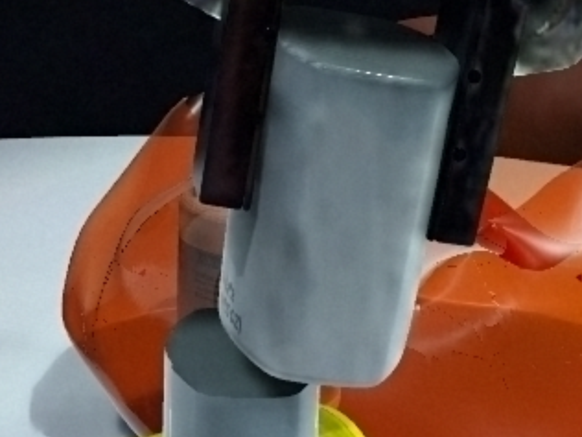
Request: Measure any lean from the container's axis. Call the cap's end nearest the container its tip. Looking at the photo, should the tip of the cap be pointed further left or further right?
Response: It should be pointed further right.

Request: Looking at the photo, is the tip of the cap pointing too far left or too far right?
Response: It's pointing too far left.

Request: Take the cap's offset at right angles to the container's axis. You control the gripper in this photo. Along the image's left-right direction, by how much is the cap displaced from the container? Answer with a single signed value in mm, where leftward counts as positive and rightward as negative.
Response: -11 mm

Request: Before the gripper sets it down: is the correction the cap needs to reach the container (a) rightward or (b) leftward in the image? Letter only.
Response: b

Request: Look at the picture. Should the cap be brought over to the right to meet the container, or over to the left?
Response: left

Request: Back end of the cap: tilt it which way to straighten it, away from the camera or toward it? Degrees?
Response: Away from the camera, 4°

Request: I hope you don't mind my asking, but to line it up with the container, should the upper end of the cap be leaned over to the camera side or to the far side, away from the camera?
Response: Far side

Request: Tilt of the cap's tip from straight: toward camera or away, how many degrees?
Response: Away, 4°
